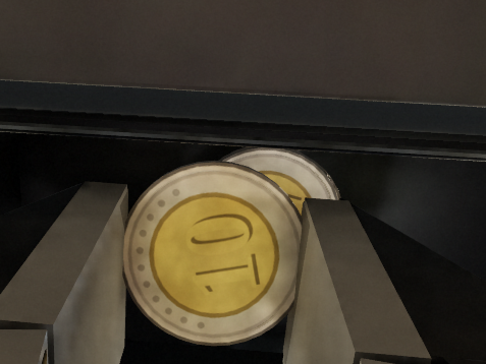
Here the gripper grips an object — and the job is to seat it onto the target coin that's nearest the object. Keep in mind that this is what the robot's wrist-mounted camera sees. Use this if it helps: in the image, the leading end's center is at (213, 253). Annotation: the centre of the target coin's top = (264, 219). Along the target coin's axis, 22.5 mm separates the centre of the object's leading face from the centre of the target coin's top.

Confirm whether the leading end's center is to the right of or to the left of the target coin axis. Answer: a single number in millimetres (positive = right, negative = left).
-8.2
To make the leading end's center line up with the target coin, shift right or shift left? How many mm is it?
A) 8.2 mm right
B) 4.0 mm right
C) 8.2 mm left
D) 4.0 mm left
A
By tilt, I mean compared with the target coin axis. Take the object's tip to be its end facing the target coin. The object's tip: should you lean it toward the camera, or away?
toward
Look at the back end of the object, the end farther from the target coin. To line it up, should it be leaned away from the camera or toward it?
Away
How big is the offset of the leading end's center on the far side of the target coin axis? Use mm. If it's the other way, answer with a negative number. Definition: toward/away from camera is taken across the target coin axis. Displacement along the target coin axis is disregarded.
-4.3
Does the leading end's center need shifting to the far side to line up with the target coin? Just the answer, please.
Yes
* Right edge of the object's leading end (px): (308, 250)
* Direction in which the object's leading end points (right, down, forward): [0.07, -0.18, 0.98]
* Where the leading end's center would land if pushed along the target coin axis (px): (218, 198)
